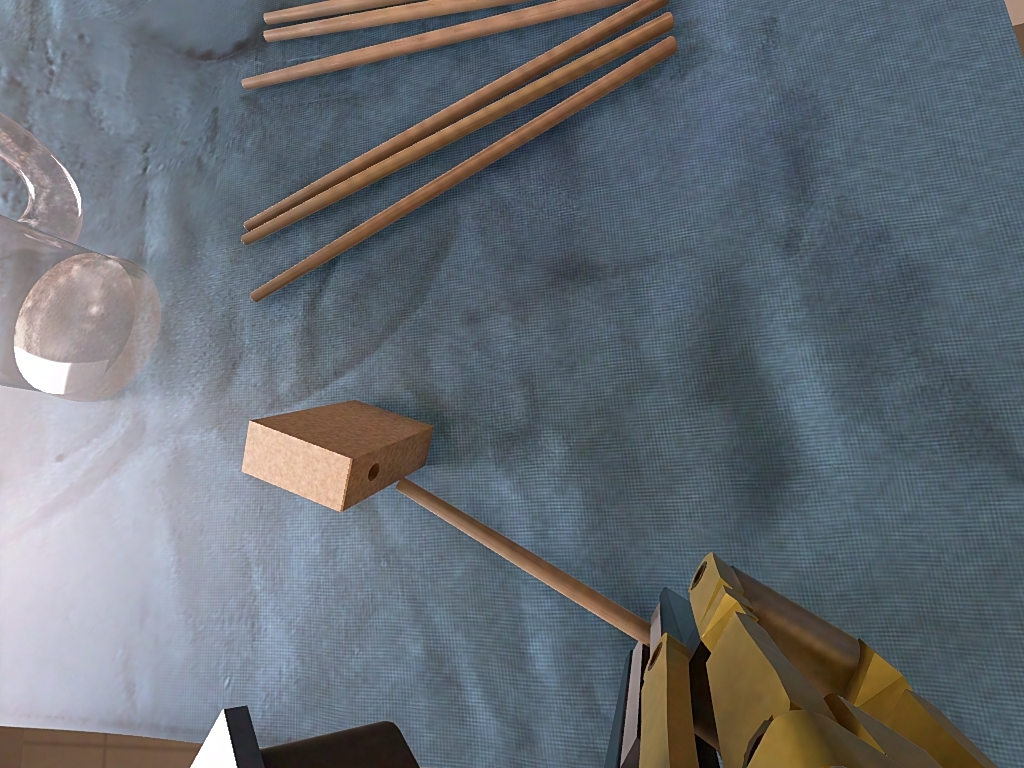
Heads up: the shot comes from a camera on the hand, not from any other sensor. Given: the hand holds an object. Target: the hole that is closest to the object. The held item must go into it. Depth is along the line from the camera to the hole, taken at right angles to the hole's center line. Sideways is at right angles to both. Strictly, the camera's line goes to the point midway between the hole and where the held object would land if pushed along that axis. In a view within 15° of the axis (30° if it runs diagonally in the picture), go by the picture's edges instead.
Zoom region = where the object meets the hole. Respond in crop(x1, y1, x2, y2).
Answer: crop(340, 420, 470, 550)
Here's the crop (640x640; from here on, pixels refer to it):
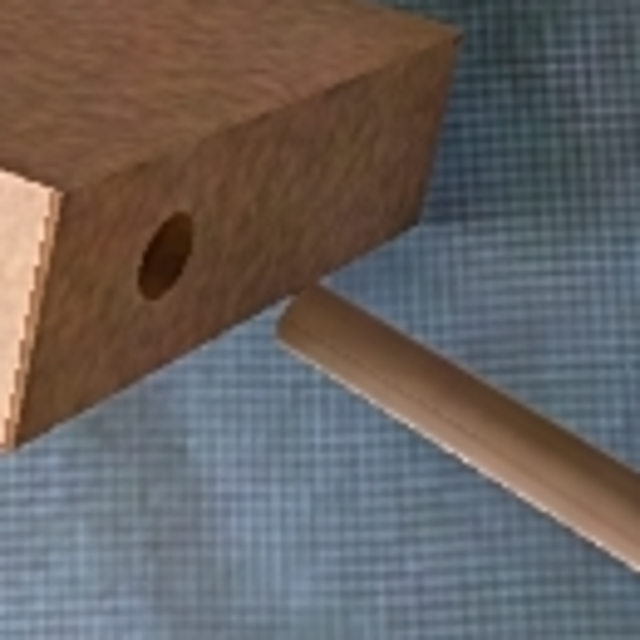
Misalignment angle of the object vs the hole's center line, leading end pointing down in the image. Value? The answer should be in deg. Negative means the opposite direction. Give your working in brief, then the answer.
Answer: Leading end at (292, 308)
20 mm back along its center line: (520, 447)
If it were straight, that would be at (533, 399)
The difference has a component of 49.7 px down in the image
At about 14.43 px/mm, that's 49.7 / 14.43 = 3.4 mm
Its back end leans asin(3.4 / 20) = 10° that way, so its leading end points up in the image
Final answer: -10
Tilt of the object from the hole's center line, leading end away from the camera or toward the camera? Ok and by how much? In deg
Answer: Toward, 9 degrees
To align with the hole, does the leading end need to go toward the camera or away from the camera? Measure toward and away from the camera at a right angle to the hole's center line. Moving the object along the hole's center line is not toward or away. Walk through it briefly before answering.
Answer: Leading end at (292, 308), hole at (166, 256)
Gap along the axis ≈ 6.7 mm
Pushed straight in, it lands at (214, 279)
Its miss has a component of 53.3 px away from the camera
Scale that way ≈ 6.15 px/mm
Offset = 53.3 / 6.15 = 8.7 mm
Final answer: Toward
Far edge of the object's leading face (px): (301, 310)
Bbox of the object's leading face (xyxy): [271, 277, 313, 339]
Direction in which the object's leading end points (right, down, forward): [-0.87, -0.48, 0.15]
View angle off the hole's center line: 63 degrees
